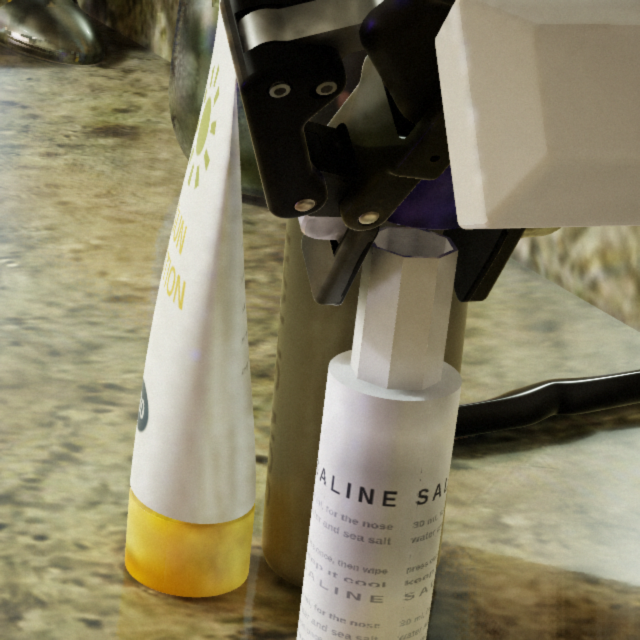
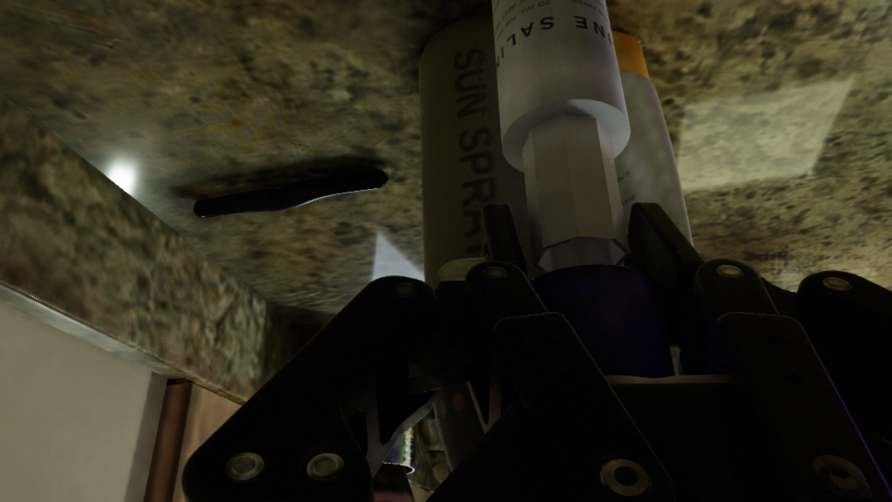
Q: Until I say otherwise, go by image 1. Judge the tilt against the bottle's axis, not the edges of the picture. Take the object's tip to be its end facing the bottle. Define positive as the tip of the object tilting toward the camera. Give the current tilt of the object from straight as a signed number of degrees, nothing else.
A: -4
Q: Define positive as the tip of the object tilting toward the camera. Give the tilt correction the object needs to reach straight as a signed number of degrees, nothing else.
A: 4
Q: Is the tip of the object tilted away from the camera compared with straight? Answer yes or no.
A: yes
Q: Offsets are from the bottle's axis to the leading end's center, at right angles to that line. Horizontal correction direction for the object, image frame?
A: right
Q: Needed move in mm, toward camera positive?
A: 2 mm
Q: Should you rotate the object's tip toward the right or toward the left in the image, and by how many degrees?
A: Toward the right, 3°
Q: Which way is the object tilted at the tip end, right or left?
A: Left
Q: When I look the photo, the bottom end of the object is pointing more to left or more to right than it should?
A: left
